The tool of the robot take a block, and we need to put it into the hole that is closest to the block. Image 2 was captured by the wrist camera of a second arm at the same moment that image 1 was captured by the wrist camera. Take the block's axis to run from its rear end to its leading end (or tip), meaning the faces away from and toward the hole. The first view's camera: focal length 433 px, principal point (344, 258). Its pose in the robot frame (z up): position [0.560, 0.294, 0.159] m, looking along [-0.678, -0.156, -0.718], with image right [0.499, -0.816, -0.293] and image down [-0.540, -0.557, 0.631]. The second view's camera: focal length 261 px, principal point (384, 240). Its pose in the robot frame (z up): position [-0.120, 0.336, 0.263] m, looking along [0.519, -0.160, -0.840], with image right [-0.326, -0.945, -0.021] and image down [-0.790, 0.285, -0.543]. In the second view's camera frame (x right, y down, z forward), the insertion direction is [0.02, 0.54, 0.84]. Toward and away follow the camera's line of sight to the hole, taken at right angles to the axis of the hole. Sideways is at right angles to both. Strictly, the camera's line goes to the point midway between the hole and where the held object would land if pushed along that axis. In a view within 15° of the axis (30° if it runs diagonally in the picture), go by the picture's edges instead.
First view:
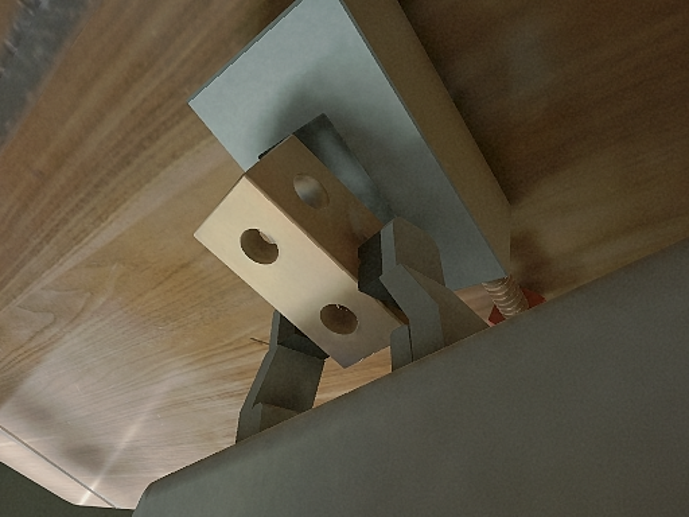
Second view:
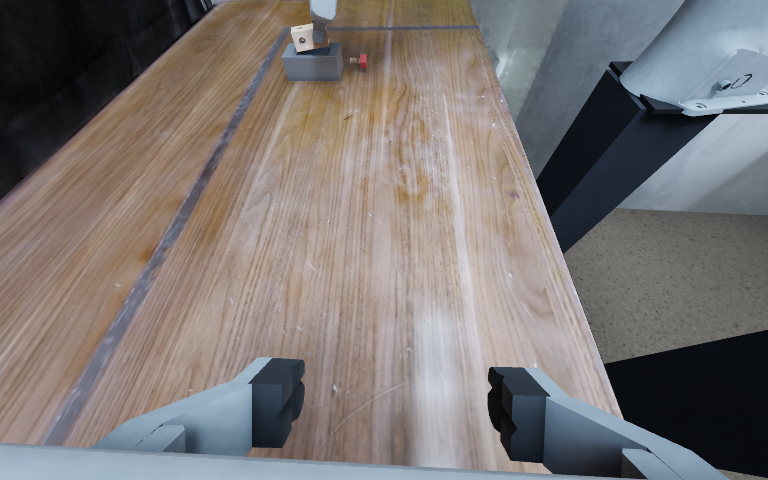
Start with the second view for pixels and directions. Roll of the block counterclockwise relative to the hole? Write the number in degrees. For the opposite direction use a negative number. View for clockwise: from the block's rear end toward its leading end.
13
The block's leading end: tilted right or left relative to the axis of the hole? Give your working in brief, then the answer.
Leading end at (313, 46)
30 mm back along its center line: (307, 26)
If it were straight, that would be at (308, 26)
The difference has a component of 1.2 px left
At about 0.57 px/mm, that's 1.2 / 0.57 = 2.1 mm
Its rear end leans asin(2.1 / 30) = 4° that way, so its leading end points right
Final answer: right
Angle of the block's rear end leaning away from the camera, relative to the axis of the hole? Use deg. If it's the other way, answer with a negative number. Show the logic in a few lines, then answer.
If it were straight, the block would be seen about 70° from end-on
It's seen about 74° from end-on
Its rear end leans 74 - 70 = 4° farther from the camera, so its leading end points closer to the camera
Final answer: 4
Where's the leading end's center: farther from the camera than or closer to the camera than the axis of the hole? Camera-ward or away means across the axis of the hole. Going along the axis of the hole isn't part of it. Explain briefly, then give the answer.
The second view: leading end at (313, 46), hole at (313, 51)
The first view: leading end at (335, 229), hole at (345, 210)
Let g be the gap along the axis, d the offset away from the second view's camera, and s the offset to the right in the second view
s ≈ 0.6 mm
In the second view it looks 6.9 mm out along the axis: 0.94 g + 0.35 d = 6.9
In the first view it looks 6.9 mm out along the axis: 0.62 g - 0.76 d + 0.19 s = 6.9
Solving: g = 8.2 mm, d = -2.3 mm
Final answer: closer
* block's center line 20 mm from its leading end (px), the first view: (313, 263)
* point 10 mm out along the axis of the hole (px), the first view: (335, 228)
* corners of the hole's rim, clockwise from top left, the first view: (256, 156), (324, 112), (428, 262), (360, 285)
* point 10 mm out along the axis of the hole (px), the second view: (312, 44)
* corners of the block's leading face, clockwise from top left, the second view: (297, 46), (328, 40), (329, 46), (297, 52)
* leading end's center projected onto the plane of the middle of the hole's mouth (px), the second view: (314, 51)
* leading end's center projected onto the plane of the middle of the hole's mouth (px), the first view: (342, 215)
